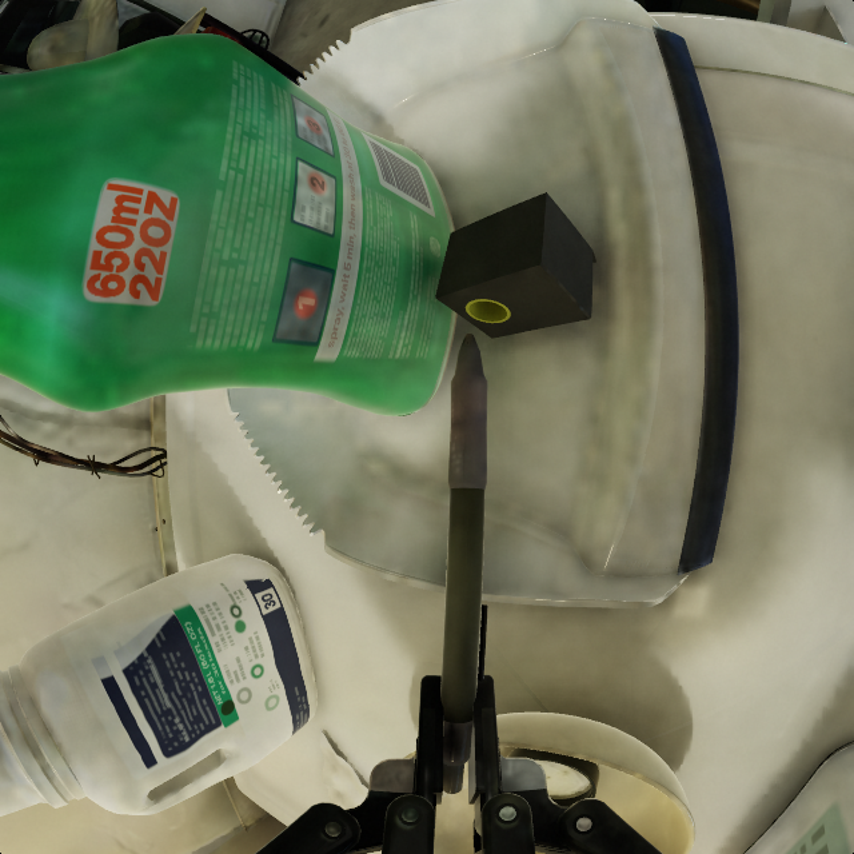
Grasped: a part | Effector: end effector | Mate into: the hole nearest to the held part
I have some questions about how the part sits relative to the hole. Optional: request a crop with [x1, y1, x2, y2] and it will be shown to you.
[360, 270, 560, 470]
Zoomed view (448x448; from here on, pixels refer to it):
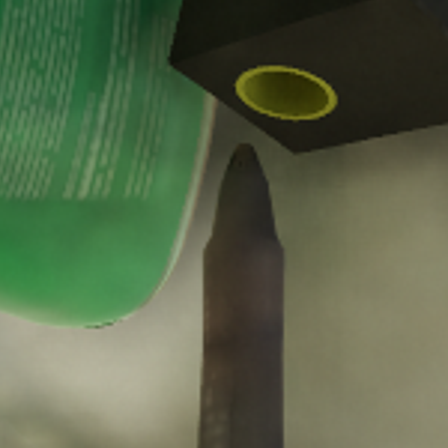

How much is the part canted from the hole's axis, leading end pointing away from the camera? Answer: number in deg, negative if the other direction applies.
1

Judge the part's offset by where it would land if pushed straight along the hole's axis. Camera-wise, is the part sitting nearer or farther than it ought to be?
farther

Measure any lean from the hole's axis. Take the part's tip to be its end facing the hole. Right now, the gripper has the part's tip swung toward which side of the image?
Left

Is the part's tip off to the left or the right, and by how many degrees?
The left, 9°

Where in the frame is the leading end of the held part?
(244, 147)

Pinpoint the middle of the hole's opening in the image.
(285, 94)

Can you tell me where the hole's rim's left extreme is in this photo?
(242, 86)

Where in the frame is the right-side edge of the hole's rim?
(328, 102)

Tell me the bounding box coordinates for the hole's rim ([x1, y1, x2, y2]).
[243, 70, 328, 116]

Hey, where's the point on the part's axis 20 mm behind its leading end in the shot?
(243, 281)

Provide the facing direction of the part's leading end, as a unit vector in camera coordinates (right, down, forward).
[0.04, -0.97, 0.25]

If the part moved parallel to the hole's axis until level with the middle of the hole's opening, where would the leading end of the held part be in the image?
(254, 94)

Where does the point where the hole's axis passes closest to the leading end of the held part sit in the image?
(276, 147)
